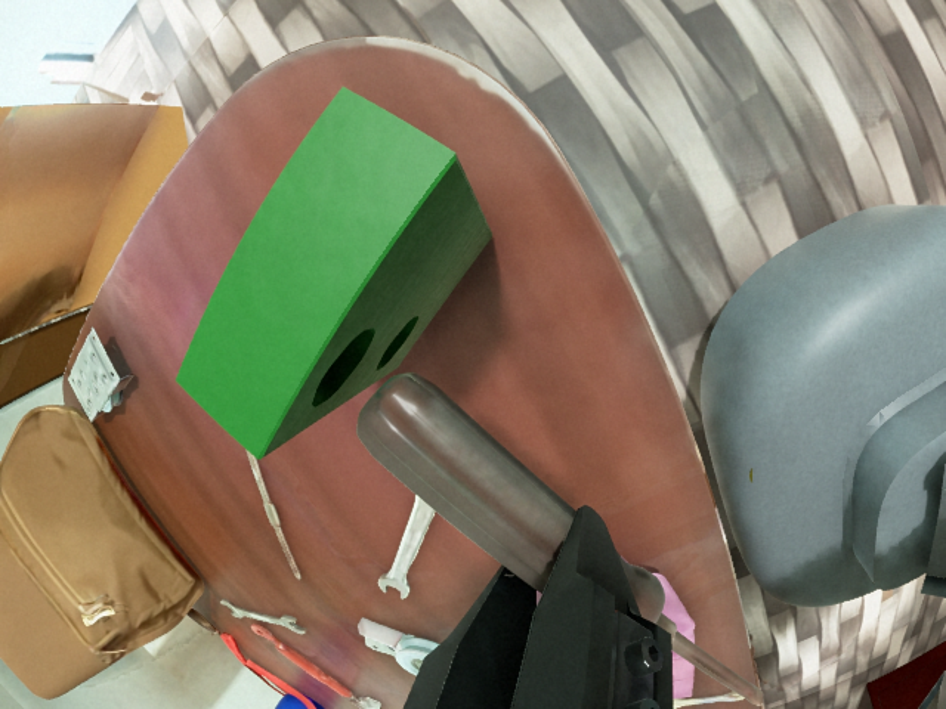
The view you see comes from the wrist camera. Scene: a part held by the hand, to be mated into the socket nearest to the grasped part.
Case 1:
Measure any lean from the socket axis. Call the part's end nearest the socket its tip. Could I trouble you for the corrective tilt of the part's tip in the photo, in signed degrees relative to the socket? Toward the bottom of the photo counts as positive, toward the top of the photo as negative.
+6°

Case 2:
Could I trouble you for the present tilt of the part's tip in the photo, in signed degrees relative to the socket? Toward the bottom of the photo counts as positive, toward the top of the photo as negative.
-6°
